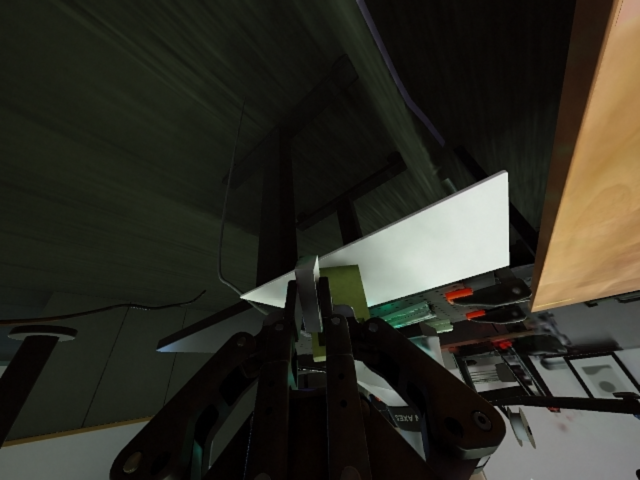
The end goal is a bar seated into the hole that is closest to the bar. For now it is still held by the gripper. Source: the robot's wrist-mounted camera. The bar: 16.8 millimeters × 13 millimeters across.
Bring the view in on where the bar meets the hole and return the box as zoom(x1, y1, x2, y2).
zoom(250, 230, 370, 350)
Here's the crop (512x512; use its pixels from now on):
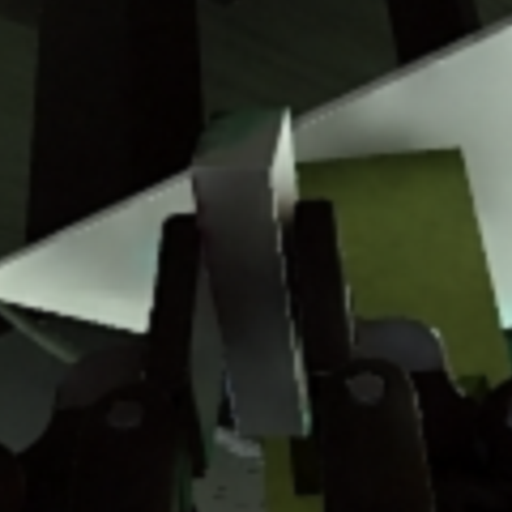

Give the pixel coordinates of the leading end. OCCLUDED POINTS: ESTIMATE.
(279, 399)

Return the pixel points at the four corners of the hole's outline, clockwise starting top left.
(285, 394), (360, 386), (373, 487), (294, 497)

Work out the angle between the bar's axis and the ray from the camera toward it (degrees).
41.2°

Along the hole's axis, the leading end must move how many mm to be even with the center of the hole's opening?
Can't tell exactly when looking along the axis: about 26 to 49 mm. A side view would settle it.

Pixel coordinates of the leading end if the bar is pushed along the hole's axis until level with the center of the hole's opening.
(282, 436)

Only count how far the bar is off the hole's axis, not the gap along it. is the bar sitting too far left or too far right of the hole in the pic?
too far left

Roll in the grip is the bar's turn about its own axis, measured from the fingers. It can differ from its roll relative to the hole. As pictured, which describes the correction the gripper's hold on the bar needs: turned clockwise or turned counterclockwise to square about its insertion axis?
It needs to be turned counterclockwise.

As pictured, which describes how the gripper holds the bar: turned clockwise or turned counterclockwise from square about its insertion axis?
It's held turned clockwise from square.

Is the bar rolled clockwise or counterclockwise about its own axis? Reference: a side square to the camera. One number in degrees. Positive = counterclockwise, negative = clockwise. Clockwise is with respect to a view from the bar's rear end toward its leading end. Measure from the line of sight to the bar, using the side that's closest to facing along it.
-15.8

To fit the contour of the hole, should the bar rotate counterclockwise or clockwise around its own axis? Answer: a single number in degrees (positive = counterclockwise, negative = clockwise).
12.1

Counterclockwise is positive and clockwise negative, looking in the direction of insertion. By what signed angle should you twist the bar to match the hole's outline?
+12.1°

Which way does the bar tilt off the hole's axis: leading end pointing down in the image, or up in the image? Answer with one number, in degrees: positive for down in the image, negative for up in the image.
28.4

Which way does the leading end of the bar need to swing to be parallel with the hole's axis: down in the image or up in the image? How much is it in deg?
up, 28.4°

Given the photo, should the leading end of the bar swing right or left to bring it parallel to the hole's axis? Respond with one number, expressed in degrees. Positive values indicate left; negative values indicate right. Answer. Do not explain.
5.5

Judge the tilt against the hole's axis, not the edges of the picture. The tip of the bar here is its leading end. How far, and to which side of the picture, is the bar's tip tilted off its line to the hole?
5.5° to the right
